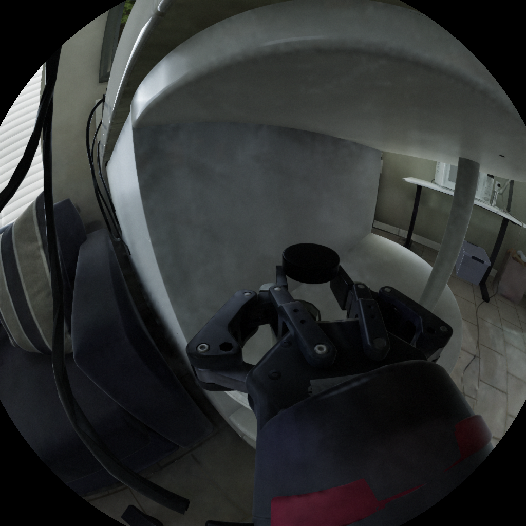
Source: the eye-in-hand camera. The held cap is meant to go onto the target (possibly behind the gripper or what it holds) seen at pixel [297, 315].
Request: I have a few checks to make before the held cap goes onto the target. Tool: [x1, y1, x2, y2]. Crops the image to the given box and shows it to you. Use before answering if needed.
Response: [230, 210, 370, 350]
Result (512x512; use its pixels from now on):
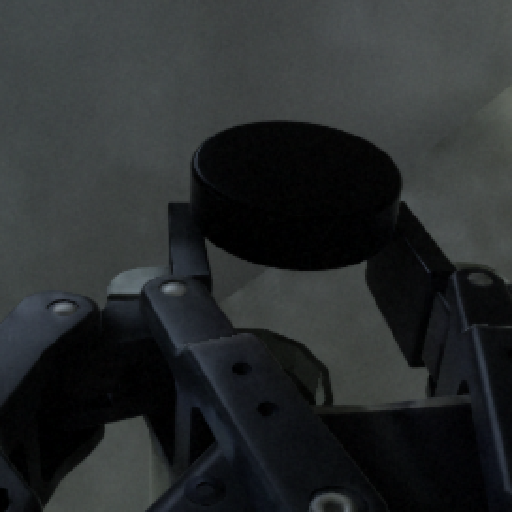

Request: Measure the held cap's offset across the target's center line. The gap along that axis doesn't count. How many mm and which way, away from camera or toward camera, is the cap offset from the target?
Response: 22 mm away from the camera.

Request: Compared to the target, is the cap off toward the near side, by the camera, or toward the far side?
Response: Toward the far side, 22 mm.

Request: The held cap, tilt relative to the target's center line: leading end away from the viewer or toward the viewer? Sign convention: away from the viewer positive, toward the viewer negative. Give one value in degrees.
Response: -1
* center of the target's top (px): [246, 384]
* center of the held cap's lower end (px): [293, 211]
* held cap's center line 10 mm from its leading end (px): [297, 171]
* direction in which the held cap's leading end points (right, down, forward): [0.02, 0.87, 0.49]
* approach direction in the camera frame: [0.03, 0.86, 0.51]
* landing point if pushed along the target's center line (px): [279, 324]
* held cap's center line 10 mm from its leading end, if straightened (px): [297, 171]
